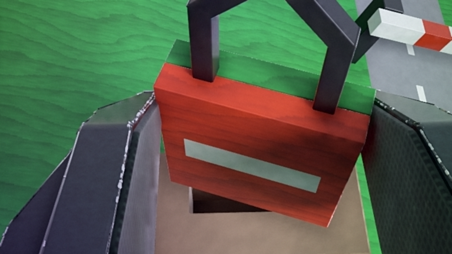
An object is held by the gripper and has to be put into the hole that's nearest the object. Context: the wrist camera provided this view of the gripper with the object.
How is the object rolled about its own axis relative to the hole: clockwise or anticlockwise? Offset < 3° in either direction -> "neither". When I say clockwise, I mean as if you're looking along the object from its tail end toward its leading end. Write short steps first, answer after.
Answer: Across its leading end, its midline runs from (178, 160) to (332, 205)
Matched to the hole, that would run from (173, 183) to (333, 180)
So it's rolled about 19° clockwise
Answer: Clockwise
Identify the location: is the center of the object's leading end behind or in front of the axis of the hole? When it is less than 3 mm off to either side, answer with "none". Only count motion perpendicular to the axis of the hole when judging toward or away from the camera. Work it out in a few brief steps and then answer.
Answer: Leading end at (253, 182), hole at (260, 189)
Gap along the axis ≈ 20.8 mm
Pushed straight in, it lands at (249, 215)
Its miss has a component of 27.3 px toward the viewer
Scale that way ≈ 3.38 px/mm
Offset = 27.3 / 3.38 = 8.1 mm
Answer: In front
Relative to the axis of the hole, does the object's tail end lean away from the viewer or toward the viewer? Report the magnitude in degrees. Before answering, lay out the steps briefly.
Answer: Leading end at (253, 182)
50 mm back along its center line: (269, 42)
If it were straight, that would be at (270, 45)
The difference has a component of 3.1 px away from the viewer
At about 4.89 px/mm, that's 3.1 / 4.89 = 0.6 mm
Its tail end leans asin(0.6 / 50) = 1° that way, so its leading end points toward the viewer
Answer: 1° away
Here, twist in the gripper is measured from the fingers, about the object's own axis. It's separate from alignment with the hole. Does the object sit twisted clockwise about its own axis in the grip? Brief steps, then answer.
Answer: Across its leading end, its midline runs from (178, 160) to (332, 205)
Square in the fingers, that would run from (173, 183) to (333, 180)
So it's rolled about 19° clockwise
Answer: Yes
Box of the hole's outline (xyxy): [188, 165, 334, 213]
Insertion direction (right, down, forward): [-0.01, 0.52, 0.86]
